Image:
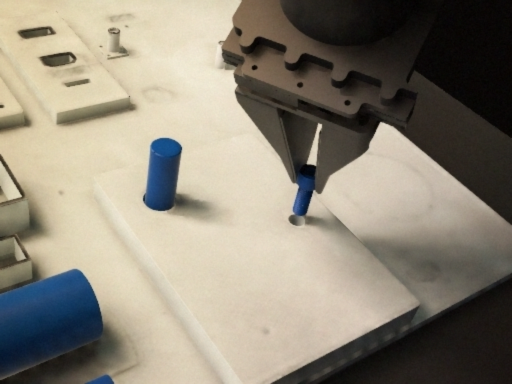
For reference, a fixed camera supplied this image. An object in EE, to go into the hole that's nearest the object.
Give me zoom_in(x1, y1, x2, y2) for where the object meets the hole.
zoom_in(250, 140, 350, 240)
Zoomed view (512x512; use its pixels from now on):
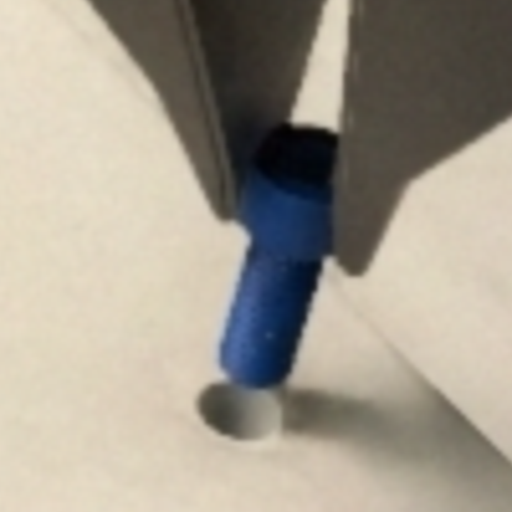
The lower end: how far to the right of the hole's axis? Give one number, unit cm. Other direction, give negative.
0.01
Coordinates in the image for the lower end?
(254, 363)
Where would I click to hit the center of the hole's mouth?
(239, 409)
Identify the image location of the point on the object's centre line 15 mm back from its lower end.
(285, 257)
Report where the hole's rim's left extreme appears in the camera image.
(198, 397)
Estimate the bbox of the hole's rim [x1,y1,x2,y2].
[198, 380, 280, 439]
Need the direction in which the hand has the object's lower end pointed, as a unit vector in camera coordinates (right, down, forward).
[-0.17, 0.74, 0.66]
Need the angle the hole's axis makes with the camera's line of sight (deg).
48
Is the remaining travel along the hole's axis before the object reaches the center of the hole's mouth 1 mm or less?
no
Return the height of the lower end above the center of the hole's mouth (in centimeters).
0.50
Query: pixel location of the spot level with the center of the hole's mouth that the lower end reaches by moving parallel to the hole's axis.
(244, 397)
